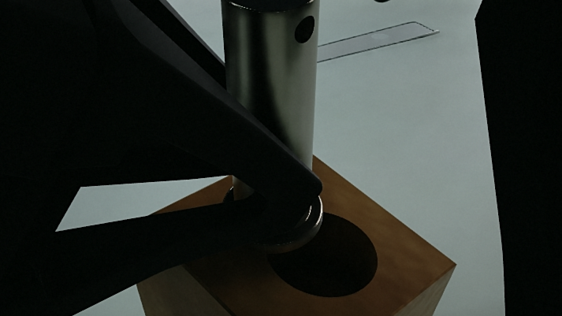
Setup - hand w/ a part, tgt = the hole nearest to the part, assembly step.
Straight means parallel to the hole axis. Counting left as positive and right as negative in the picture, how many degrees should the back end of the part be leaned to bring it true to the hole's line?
-7°
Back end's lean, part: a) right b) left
b
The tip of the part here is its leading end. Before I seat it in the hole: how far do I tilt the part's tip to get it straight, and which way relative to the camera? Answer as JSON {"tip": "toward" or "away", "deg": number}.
{"tip": "toward", "deg": 5}
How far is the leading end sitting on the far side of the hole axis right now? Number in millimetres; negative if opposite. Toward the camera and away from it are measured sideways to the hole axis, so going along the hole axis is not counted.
3.7
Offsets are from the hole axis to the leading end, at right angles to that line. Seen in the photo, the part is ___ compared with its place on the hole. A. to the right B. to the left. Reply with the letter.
B
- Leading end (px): (272, 215)
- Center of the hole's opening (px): (321, 251)
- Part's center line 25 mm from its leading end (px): (271, 141)
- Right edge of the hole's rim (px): (377, 264)
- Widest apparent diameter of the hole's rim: 115 px
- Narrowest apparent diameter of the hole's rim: 83 px
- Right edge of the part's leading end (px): (321, 223)
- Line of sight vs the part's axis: 42 deg
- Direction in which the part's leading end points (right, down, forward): [0.00, 0.72, 0.70]
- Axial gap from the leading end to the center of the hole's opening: 4.6 mm
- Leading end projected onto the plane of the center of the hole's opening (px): (269, 228)
